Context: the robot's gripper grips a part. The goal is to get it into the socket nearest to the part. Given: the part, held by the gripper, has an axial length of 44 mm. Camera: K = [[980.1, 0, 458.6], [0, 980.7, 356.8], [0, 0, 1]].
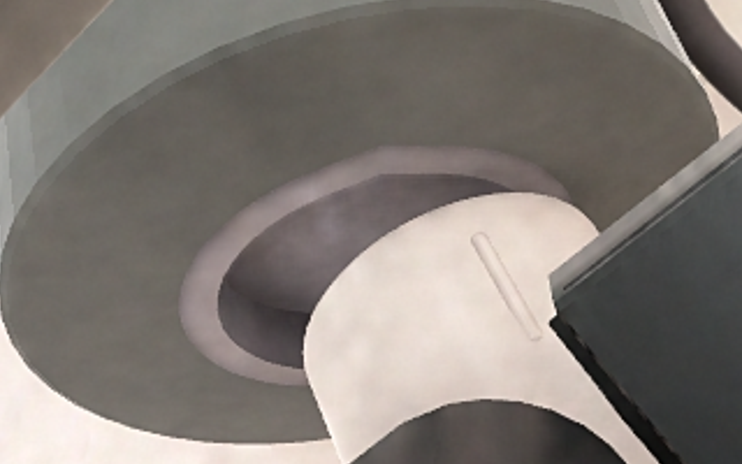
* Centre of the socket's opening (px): (386, 284)
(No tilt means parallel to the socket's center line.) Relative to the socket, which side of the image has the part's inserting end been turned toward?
Left
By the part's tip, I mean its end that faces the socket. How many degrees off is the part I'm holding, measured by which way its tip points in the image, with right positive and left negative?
-7.8°
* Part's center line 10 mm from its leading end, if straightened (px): (476, 376)
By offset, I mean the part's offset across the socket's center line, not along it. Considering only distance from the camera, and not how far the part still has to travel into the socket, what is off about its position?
It is too far from the camera
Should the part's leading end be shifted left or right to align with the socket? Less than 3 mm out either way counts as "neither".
Left
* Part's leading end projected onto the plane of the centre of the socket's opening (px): (443, 274)
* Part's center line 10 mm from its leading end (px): (485, 368)
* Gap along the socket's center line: 5.6 mm
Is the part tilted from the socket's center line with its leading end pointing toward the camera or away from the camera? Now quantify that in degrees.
Away, 5.8°
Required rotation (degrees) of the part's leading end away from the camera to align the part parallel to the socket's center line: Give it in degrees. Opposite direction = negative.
-5.8
